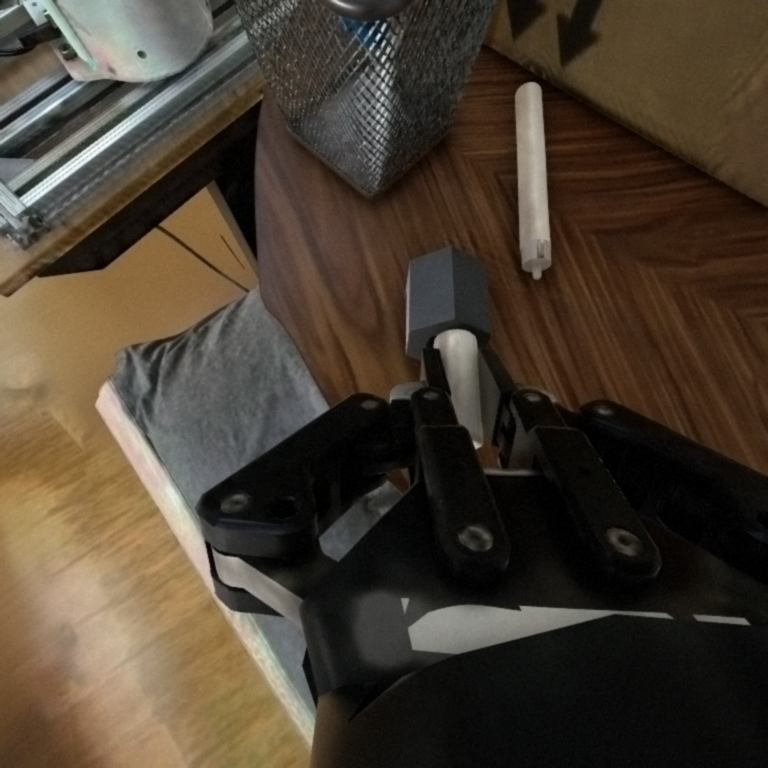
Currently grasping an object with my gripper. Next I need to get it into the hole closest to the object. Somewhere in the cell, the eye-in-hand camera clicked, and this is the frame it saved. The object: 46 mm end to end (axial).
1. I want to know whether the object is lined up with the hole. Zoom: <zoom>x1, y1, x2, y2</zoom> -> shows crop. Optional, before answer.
<zoom>370, 260, 570, 460</zoom>
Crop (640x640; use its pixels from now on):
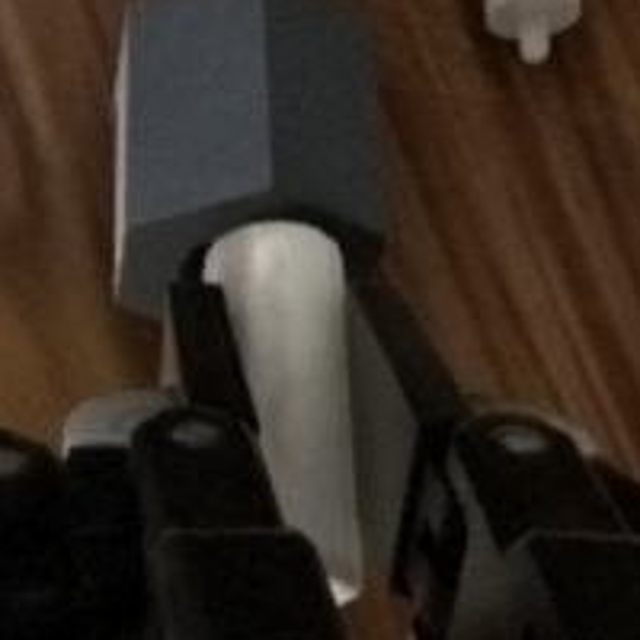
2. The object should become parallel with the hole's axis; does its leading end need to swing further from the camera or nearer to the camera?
Further
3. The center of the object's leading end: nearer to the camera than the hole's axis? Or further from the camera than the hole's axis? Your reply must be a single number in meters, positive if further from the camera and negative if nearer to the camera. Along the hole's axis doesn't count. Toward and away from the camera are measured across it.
-0.009
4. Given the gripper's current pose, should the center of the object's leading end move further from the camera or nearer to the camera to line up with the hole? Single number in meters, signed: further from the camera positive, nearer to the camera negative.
+0.009
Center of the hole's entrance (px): (246, 274)
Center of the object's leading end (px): (269, 251)
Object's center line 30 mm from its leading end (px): (280, 468)
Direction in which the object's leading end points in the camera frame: [0.02, -0.92, 0.39]
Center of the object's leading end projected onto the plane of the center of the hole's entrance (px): (269, 237)
